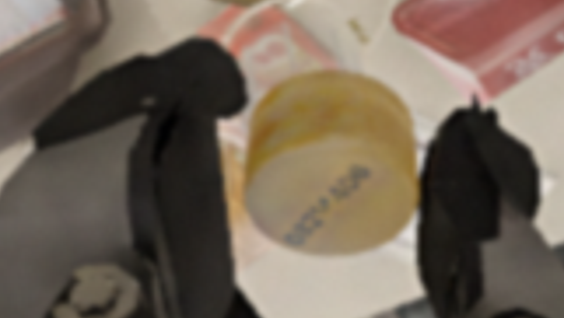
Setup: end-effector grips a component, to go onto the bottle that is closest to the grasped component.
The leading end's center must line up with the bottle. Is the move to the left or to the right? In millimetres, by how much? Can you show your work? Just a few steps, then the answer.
Leading end at [331, 133], bottle at [307, 116]
Gap along the axis ≈ 4.5 mm
Pushed straight on, it lands at [327, 116]
Its miss has a component of 19.0 px to the right
Scale that way ≈ 5.57 px/mm
Offset = 19.0 / 5.57 = 3.4 mm
Answer: Left, 3.4 mm

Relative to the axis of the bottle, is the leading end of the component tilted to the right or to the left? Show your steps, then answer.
Leading end at [331, 133]
10 mm back along its center line: [331, 174]
If it were straight, that would be at [341, 175]
The difference has a component of 9.6 px to the left
At about 6.0 px/mm, that's 9.6 / 6.0 = 1.6 mm
Its tail end leans asin(1.6 / 10) = 9° that way, so its leading end points to the right
Answer: Right

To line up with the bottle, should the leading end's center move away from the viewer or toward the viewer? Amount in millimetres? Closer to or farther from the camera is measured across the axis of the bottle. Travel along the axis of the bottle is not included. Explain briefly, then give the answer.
Leading end at [331, 133], bottle at [307, 116]
Gap along the axis ≈ 4.5 mm
Pushed straight on, it lands at [327, 116]
Its miss has a component of 4.7 px away from the viewer
Scale that way ≈ 4.04 px/mm
Offset = 4.7 / 4.04 = 1.2 mm
Answer: Toward, 1.2 mm

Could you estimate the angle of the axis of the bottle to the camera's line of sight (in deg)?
43 degrees

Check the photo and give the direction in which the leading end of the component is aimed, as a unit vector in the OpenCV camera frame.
[0.00, -0.71, 0.71]

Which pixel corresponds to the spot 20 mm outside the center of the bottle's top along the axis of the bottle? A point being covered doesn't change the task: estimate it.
[325, 199]
